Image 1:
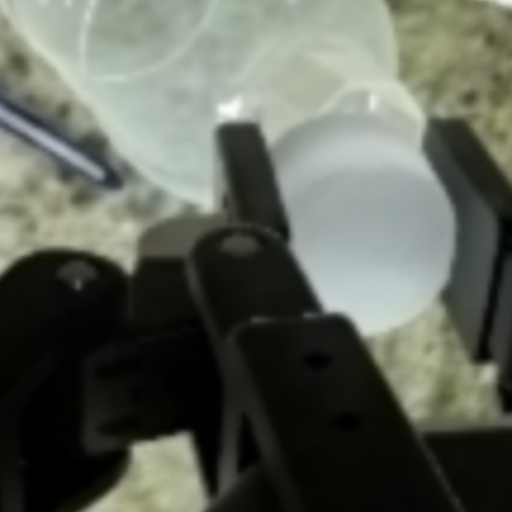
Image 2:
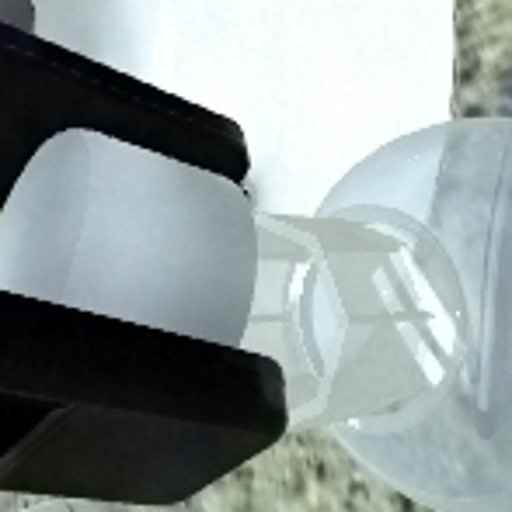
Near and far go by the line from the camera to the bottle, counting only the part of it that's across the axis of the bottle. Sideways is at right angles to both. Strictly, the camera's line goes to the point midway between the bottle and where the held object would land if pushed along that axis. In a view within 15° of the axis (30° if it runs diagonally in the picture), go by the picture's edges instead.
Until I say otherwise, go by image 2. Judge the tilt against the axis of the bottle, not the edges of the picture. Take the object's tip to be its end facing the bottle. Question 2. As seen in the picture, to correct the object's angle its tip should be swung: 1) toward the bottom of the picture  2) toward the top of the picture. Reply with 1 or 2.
2

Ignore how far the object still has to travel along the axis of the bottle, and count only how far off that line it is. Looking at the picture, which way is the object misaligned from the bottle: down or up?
Up

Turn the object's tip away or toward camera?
away

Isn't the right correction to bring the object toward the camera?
Yes

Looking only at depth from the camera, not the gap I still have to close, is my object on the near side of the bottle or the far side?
It's on the far side.
